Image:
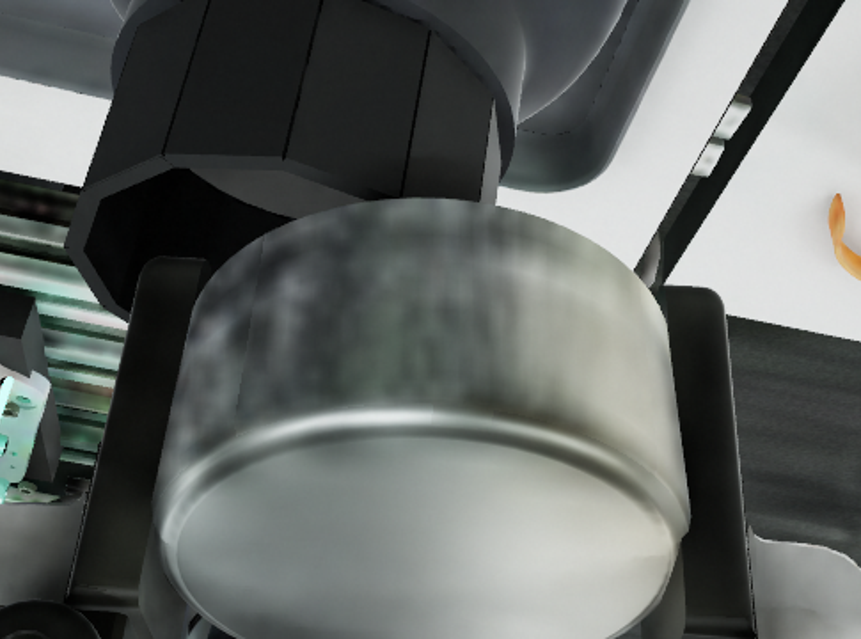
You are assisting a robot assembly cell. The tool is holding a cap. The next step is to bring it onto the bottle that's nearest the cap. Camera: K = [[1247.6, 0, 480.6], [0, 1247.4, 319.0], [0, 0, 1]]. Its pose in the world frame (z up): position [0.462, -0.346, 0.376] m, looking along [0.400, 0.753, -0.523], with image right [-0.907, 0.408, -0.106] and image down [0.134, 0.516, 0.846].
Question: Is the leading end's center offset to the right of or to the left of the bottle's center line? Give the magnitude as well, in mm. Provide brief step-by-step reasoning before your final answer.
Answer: Leading end at (429, 367), bottle at (274, 286)
Gap along the axis ≈ 6.0 mm
Pushed straight on, it lands at (436, 318)
Its miss has a component of 165.4 px to the right
Scale that way ≈ 9.47 px/mm
Offset = 165.4 / 9.47 = 17.5 mm
Answer: Right, 17.5 mm

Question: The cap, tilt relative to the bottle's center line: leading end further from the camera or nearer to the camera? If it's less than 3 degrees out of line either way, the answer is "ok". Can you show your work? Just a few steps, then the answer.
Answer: If it were straight, the cap would be seen about 61° from end-on
It's seen about 52° from end-on
Its rear end leans 61 - 52 = 9° nearer to the camera, so its leading end points further from the camera
Answer: Further

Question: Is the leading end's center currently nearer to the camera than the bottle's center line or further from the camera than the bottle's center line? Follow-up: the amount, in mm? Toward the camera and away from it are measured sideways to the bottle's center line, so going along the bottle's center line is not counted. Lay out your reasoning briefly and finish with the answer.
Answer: Leading end at (429, 367), bottle at (274, 286)
Gap along the axis ≈ 6.0 mm
Pushed straight on, it lands at (436, 318)
Its miss has a component of 1.6 px further from the camera
Scale that way ≈ 4.91 px/mm
Offset = 1.6 / 4.91 = 0.3 mm
Answer: Further, 0.3 mm

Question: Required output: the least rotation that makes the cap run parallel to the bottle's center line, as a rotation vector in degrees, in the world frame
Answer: [-5, 9, 0]

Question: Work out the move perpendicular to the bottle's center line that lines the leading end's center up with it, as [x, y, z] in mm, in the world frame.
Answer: [14.2, -10.2, 0.0]

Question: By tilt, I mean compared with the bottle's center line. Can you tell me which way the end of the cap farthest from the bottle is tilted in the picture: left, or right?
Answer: Right

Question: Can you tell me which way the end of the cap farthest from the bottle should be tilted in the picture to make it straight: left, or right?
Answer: Left

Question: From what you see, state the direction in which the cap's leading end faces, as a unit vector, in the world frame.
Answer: [0.16, 0.09, -0.98]

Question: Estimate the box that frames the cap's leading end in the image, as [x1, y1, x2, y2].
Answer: [187, 195, 668, 495]

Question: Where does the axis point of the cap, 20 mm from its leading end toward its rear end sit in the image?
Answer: (424, 535)

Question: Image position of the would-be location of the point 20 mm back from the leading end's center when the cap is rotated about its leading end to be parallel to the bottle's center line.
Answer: (403, 547)
